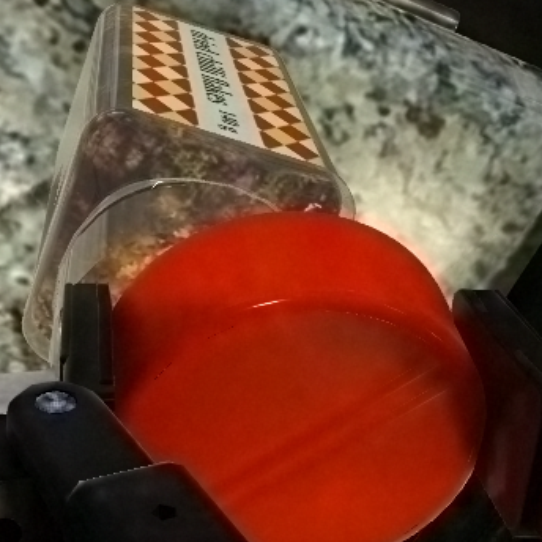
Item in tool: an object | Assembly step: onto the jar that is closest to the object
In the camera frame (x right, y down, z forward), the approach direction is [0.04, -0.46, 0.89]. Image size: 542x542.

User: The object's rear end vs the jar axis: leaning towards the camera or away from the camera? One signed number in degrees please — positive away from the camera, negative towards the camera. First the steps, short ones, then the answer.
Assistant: Leading end at (273, 362)
20 mm back along its center line: (293, 444)
If it were straight, that would be at (290, 434)
The difference has a component of 10.7 px away from the camera
At about 5.52 px/mm, that's 10.7 / 5.52 = 1.9 mm
Its rear end leans asin(1.9 / 20) = 5° that way, so its leading end points towards the camera
So: +5

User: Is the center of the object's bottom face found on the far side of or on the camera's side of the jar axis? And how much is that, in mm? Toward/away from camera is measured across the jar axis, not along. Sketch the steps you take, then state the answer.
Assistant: Leading end at (273, 362), jar at (191, 360)
Gap along the axis ≈ 11.3 mm
Pushed straight on, it lands at (264, 328)
Its miss has a component of 20.3 px towards the camera
Scale that way ≈ 4.89 px/mm
Offset = 20.3 / 4.89 = 4.2 mm
So: Camera's side, 4.2 mm

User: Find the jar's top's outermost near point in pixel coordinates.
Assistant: (166, 232)

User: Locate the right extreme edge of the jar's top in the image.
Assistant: (337, 337)

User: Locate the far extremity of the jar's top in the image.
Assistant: (214, 474)

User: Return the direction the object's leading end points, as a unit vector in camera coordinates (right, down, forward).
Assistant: [0.01, -0.54, 0.84]

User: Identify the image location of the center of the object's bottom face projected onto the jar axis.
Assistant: (195, 396)
